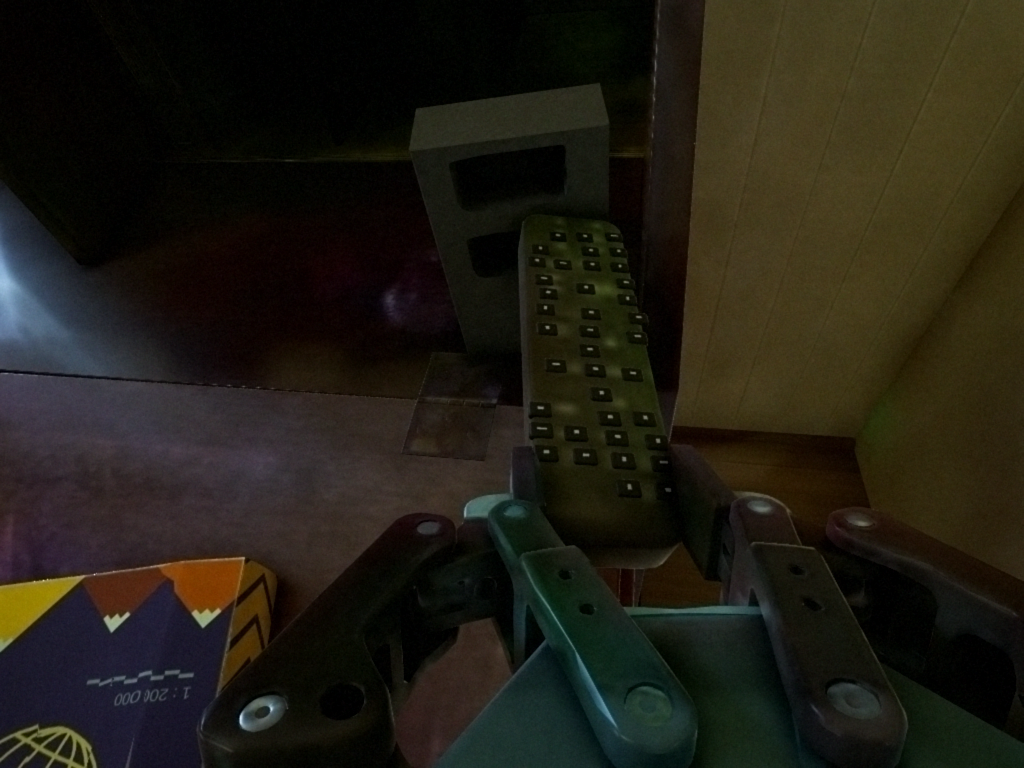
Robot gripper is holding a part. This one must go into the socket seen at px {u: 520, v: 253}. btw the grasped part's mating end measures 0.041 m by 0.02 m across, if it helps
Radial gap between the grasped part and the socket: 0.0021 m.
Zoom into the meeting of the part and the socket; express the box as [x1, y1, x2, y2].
[340, 100, 810, 570]
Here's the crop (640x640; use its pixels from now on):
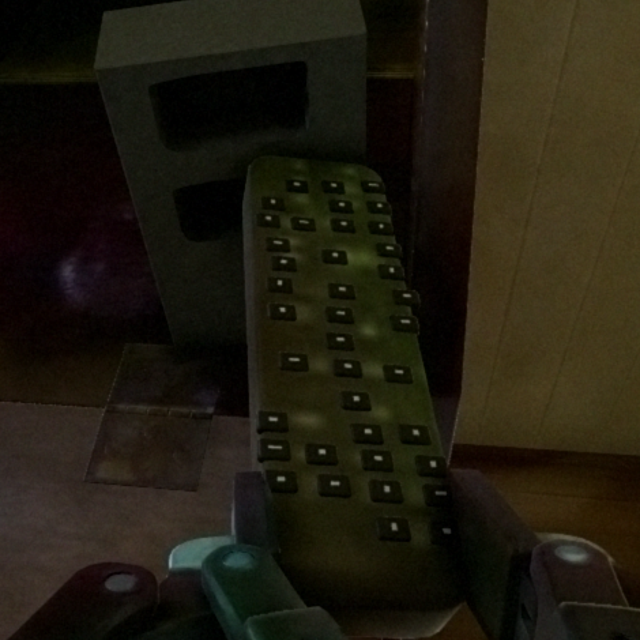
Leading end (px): [308, 182]
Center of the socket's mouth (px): [246, 208]
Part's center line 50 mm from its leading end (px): [323, 294]
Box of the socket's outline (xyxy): [170, 169, 317, 243]
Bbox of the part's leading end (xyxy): [253, 153, 366, 208]
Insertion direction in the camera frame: [-0.02, -0.79, 0.62]
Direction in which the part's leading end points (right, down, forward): [-0.02, -0.78, 0.63]
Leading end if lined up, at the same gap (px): [246, 212]

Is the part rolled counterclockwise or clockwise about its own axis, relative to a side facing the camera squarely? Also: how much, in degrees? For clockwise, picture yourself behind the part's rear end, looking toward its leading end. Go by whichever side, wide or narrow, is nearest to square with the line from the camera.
Clockwise, 17.5°

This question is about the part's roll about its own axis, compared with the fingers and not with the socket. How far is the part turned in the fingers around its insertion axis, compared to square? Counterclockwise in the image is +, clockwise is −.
-6.1°

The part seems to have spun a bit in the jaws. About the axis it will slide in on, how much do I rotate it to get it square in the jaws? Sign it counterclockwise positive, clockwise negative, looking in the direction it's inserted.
6.1°

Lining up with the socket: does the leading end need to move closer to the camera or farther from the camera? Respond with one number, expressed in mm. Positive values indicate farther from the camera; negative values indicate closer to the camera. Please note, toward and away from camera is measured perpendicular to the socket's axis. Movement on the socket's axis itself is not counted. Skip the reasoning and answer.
+9.5

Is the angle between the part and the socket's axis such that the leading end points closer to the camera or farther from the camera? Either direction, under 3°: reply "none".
none

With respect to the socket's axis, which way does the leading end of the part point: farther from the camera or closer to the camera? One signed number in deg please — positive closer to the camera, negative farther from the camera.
-0.9

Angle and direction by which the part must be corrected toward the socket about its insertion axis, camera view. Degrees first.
14.6° counterclockwise

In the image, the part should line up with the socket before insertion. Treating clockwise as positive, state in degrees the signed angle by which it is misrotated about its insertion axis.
+14.6°

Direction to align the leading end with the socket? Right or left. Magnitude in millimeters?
Left, 20.6 mm

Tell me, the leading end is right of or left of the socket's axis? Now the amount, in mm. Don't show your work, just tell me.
Right, 20.6 mm

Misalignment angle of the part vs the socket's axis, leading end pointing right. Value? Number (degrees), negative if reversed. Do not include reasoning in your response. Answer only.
0.0
